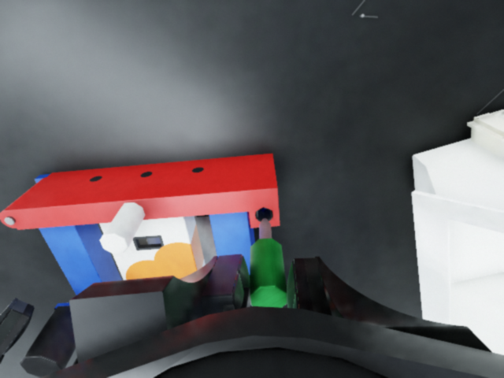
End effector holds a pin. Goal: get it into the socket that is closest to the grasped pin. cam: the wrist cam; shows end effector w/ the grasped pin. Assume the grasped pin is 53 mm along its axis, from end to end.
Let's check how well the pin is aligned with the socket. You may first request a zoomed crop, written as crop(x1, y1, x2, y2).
crop(210, 190, 310, 290)
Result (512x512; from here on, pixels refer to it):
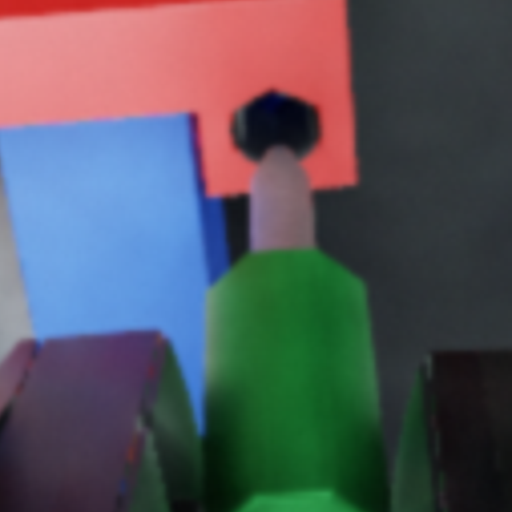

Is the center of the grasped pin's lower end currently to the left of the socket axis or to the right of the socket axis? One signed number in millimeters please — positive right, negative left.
0

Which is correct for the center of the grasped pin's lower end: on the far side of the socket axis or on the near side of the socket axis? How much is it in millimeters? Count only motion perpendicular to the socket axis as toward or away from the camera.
far side, 2 mm

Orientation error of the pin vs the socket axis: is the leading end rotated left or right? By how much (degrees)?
0°

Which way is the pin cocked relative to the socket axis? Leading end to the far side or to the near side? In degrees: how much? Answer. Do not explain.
far side, 3°
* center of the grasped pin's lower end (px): (278, 156)
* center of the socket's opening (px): (275, 131)
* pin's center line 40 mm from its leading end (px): (292, 436)
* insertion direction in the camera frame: [0.00, -0.51, 0.86]
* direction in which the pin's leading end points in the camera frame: [0.01, -0.47, 0.88]
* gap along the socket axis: 2 mm
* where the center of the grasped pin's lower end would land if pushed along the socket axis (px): (278, 144)
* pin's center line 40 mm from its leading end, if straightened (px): (296, 454)
